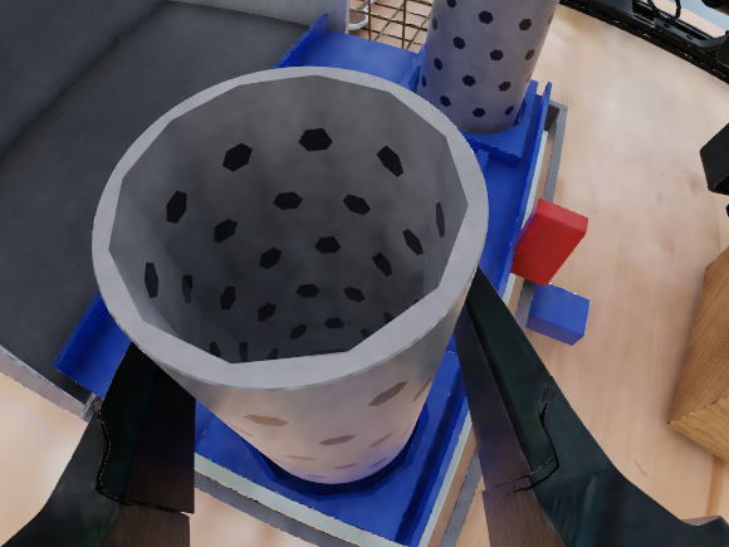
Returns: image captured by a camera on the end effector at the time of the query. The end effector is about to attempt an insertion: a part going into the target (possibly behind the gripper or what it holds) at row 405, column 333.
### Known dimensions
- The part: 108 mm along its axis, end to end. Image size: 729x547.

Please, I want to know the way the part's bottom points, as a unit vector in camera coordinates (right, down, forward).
[0.03, 0.51, 0.86]

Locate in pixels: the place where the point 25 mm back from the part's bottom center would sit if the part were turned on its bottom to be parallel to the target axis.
(332, 376)

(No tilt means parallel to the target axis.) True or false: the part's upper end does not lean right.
true

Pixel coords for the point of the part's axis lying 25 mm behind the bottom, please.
(326, 375)

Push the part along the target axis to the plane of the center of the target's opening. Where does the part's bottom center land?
(332, 403)

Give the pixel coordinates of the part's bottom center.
(332, 398)

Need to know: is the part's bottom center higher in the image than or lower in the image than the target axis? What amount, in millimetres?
0.8 mm higher
